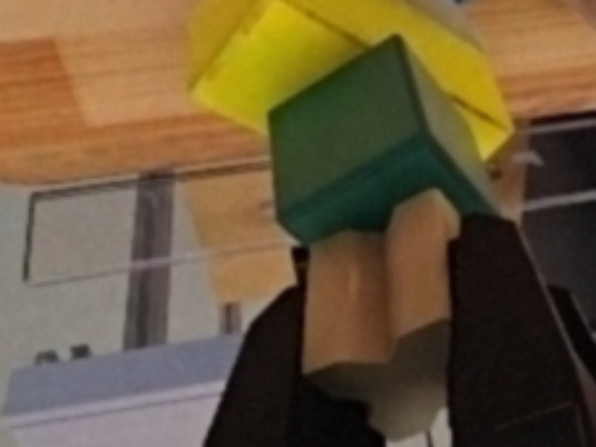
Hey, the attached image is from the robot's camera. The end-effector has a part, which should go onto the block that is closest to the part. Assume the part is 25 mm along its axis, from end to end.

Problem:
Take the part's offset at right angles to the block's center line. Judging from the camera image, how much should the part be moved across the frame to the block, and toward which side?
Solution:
1.1 mm toward the left
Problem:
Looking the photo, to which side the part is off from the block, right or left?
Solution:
Right
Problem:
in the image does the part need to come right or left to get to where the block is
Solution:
left
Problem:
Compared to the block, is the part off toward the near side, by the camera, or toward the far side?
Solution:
Toward the far side, 4.2 mm.
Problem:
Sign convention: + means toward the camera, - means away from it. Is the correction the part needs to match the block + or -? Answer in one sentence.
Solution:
The correction is +.
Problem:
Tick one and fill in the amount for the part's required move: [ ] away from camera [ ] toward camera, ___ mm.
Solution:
Toward camera, 4.2 mm
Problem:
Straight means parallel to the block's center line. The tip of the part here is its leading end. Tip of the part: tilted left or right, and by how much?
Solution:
Right by 8°
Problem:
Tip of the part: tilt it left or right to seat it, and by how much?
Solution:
Left by 8°
